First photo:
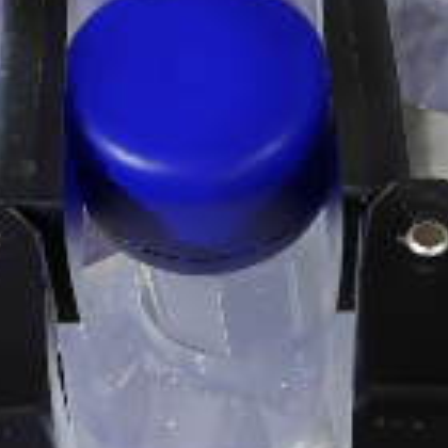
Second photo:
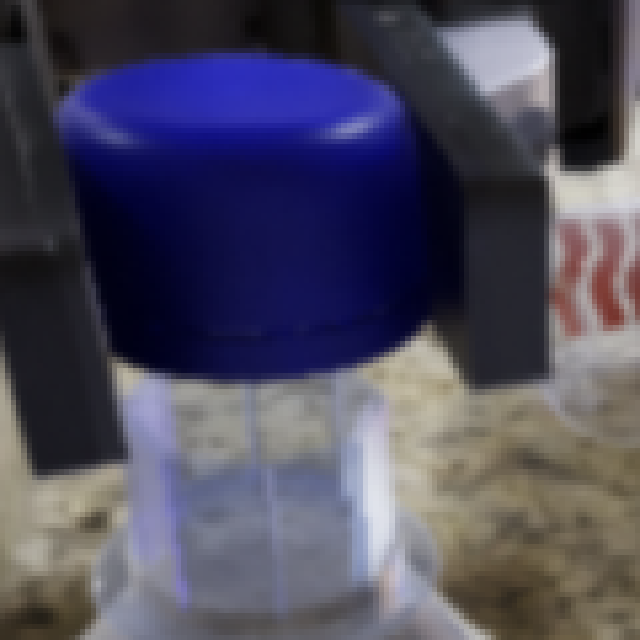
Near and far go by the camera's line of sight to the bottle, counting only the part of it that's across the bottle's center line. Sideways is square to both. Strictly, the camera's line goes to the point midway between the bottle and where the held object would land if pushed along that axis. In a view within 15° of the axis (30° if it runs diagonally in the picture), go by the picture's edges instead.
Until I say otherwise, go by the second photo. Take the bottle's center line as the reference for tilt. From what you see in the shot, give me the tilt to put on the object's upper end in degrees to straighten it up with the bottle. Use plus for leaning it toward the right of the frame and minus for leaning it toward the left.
2°
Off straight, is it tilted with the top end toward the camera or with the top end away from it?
Top away
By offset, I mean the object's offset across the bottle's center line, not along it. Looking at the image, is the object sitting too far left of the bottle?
No
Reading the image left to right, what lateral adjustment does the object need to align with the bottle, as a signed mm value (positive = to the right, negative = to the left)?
-1.7 mm
